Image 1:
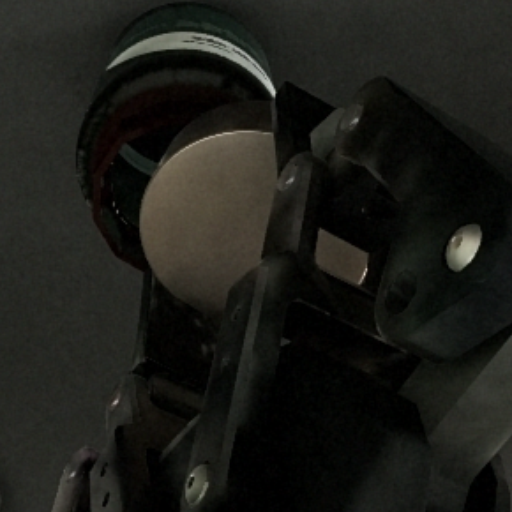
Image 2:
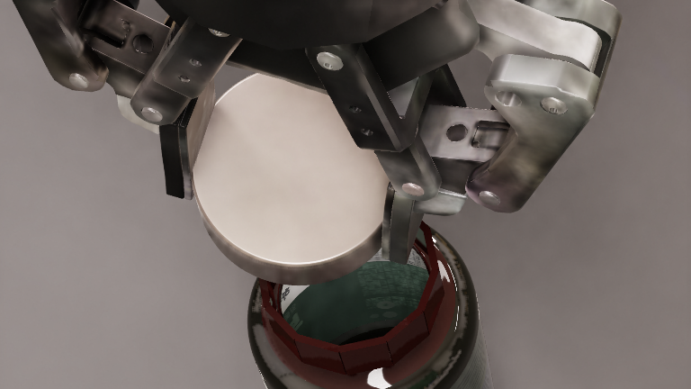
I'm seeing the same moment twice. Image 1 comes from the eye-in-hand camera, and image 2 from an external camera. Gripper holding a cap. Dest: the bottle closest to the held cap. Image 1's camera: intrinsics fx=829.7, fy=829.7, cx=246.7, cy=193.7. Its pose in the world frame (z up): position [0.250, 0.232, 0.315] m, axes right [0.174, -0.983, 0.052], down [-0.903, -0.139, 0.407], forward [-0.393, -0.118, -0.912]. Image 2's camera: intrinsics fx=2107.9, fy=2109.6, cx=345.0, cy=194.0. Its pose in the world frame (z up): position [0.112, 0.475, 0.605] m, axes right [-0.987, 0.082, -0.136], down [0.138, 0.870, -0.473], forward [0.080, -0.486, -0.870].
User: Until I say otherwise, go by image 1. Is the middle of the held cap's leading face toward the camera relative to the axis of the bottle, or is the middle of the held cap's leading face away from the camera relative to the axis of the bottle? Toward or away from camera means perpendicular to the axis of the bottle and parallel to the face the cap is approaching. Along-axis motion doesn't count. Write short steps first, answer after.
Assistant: Image 1: leading end at [263, 201], bottle at [182, 203]
Image 2: leading end at [300, 186], bottle at [347, 267]
Let g be the gap along the axis, d the offset away from image 1's camera, and s the offset to the right in image 1
s ≈ 20.9 mm
In image 1 it looks -1.4 mm out along the axis: 0.42 g + 0.9 d - 0.1 s = -1.4
In image 2 it looks -5.5 mm across the axis (right is positive): 1.0 d - 0.03 s = -5.5
Solving: g = 12.1 mm, d = -4.9 mm
Answer: Toward
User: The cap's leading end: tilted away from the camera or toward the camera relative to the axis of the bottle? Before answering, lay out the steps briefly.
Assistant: Leading end at [263, 201]
10 mm back along its center line: [258, 220]
If it were straight, that would be at [266, 218]
The difference has a component of 2.2 px away from the camera
At about 3.76 px/mm, that's 2.2 / 3.76 = 0.6 mm
Its rear end leans asin(0.6 / 10) = 3° that way, so its leading end points toward the camera
Answer: Toward
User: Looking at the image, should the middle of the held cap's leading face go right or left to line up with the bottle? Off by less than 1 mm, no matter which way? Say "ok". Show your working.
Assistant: Leading end at [263, 201], bottle at [182, 203]
Gap along the axis ≈ 12.3 mm
Pushed straight on, it lands at [260, 182]
Its miss has a component of 79.0 px right
Scale that way ≈ 3.78 px/mm
Offset = 79.0 / 3.78 = 20.9 mm
Answer: Left
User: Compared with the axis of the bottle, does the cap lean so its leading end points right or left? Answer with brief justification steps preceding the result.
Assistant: Leading end at [263, 201]
10 mm back along its center line: [258, 220]
If it were straight, that would be at [266, 218]
The difference has a component of 8.0 px left
At about 4.17 px/mm, that's 8.0 / 4.17 = 1.9 mm
Its rear end leans asin(1.9 / 10) = 11° that way, so its leading end points right
Answer: Right
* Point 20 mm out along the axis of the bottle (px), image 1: [180, 237]
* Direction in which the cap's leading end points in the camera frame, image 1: [0.14, -0.46, 0.88]
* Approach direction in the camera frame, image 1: [-0.05, -0.41, 0.91]
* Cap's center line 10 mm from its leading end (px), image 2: [298, 173]
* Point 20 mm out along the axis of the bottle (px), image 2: [336, 233]
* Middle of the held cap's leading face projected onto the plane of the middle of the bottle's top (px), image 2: [307, 208]
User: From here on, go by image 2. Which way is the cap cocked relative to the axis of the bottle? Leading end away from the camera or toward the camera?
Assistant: Away
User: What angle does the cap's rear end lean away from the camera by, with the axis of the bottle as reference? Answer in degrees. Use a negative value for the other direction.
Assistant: -11
